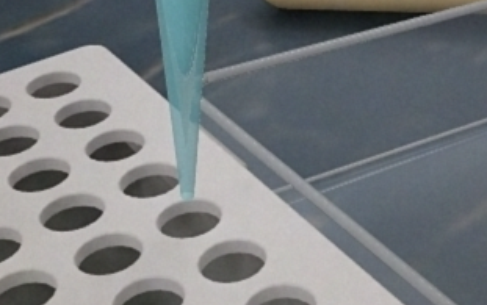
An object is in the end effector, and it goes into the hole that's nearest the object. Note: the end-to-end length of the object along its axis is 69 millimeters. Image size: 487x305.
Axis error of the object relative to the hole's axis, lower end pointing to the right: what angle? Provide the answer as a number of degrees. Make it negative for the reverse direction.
-6

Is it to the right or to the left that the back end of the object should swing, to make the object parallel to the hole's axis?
left

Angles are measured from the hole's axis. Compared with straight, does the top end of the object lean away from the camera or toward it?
toward

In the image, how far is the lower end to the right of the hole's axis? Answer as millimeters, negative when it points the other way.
0.2

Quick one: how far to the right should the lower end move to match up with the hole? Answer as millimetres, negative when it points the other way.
-0.2

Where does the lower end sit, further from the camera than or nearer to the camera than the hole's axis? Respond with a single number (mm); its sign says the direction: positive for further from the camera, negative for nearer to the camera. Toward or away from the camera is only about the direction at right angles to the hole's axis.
0.2

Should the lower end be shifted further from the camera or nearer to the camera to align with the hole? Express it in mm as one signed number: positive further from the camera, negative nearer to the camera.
-0.2
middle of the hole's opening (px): (188, 217)
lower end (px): (187, 195)
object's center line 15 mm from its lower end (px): (184, 93)
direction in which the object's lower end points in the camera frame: [-0.08, 0.84, 0.53]
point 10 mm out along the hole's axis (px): (178, 149)
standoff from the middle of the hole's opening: 3.1 mm
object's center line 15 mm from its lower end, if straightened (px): (170, 89)
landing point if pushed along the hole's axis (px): (190, 216)
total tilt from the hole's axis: 7°
